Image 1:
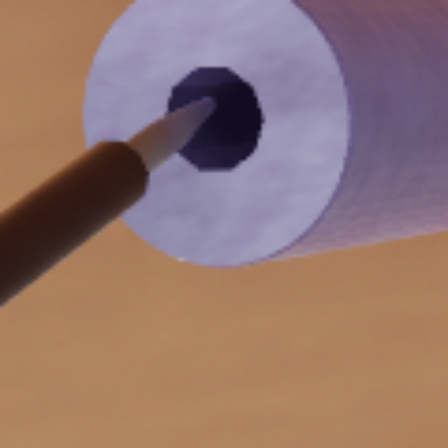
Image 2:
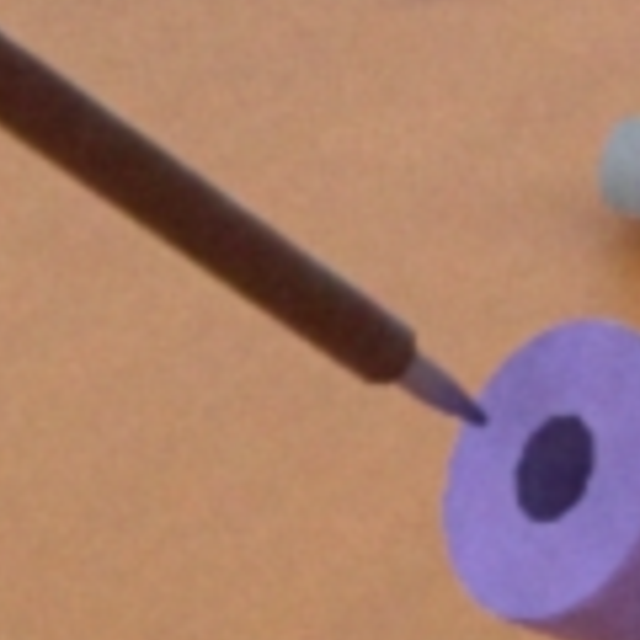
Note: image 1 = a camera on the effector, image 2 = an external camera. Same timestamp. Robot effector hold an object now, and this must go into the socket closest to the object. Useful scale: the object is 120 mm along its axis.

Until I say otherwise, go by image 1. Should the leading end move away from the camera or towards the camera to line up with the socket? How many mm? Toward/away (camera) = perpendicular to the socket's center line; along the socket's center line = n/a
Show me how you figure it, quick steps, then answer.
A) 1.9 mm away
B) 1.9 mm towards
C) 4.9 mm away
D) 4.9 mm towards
Image 1: leading end at [213, 100], socket at [213, 119]
Image 2: leading end at [486, 424], socket at [554, 468]
Let g be the gap along the axis, d the offset away from image 1's camera, and s the offset downward in image 1
s ≈ -1.0 mm
In image 1 it looks -0.1 mm out along the axis: 0.41 g + 0.91 d + 0.01 s = -0.1
In image 2 it looks 4.3 mm out along the axis: 0.75 g - 0.42 d - 0.51 s = 4.3
Solving: g = 4.0 mm, d = -1.9 mm
So: A
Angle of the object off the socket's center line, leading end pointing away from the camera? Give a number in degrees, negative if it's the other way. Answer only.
-5
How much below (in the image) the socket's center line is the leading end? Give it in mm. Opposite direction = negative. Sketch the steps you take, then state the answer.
Leading end at [213, 100], socket at [213, 119]
Gap along the axis ≈ 4.0 mm
Pushed straight in, it lands at [241, 98]
Its miss has a component of 18.0 px up in the image
Scale that way ≈ 17.34 px/mm
Offset = 18.0 / 17.34 = 1.0 mm
So: -1.0
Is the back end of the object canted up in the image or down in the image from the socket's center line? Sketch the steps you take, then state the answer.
Leading end at [213, 100]
20 mm back along its center line: [46, 226]
If it were straight, that would be at [58, 112]
The difference has a component of 112.8 px down in the image
At about 19.3 px/mm, that's 112.8 / 19.3 = 5.8 mm
Its back end leans asin(5.8 / 20) = 17° that way, so its leading end points up in the image
So: down
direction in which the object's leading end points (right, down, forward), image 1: [0.51, -0.22, 0.83]
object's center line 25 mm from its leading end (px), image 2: [266, 267]
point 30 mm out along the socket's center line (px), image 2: [150, 299]
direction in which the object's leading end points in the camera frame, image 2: [0.45, 0.40, 0.80]
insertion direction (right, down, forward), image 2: [0.70, 0.35, 0.62]
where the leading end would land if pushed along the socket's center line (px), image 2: [537, 445]
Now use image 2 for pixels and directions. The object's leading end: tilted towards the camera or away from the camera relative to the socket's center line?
away
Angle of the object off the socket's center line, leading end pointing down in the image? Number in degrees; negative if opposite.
7
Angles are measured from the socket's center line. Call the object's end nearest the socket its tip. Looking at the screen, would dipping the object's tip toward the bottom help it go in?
No
